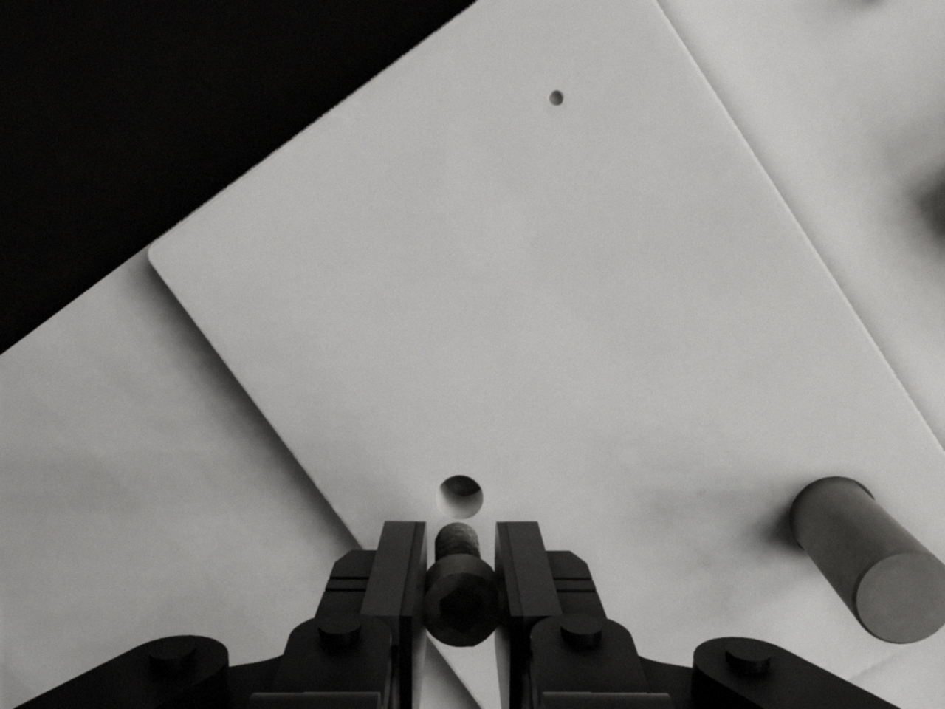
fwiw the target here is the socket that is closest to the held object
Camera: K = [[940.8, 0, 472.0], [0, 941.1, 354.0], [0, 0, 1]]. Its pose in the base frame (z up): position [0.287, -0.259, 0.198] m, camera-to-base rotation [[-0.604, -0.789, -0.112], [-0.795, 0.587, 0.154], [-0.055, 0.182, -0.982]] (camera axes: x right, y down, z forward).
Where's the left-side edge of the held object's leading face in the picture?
(434, 539)
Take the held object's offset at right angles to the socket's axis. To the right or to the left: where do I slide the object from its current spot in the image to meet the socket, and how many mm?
To the left, 1.1 mm
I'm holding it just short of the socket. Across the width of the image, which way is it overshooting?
To the right.
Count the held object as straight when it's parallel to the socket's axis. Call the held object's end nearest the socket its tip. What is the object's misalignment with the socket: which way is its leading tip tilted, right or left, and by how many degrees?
Left, 6 degrees
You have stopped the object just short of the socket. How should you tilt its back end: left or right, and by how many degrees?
Left, 6°
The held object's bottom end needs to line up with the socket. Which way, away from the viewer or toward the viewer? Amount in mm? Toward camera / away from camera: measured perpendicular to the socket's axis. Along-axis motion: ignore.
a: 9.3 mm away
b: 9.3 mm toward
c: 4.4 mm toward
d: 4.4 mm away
c
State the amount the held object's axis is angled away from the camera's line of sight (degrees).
22
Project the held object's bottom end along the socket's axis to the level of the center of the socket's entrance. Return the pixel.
(461, 519)
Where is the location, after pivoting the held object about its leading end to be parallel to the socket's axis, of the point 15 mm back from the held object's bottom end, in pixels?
(450, 576)
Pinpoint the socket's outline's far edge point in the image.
(455, 518)
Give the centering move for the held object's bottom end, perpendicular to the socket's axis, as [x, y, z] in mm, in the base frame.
[3.8, -2.5, 0.0]
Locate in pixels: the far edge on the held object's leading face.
(452, 563)
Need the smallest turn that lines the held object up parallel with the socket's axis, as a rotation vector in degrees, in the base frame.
[-5, 3, 0]
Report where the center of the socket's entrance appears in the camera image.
(459, 497)
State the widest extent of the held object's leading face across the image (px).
44
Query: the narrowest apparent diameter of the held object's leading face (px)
41
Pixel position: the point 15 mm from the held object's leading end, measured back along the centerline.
(459, 576)
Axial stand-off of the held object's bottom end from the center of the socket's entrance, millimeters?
12.4 mm
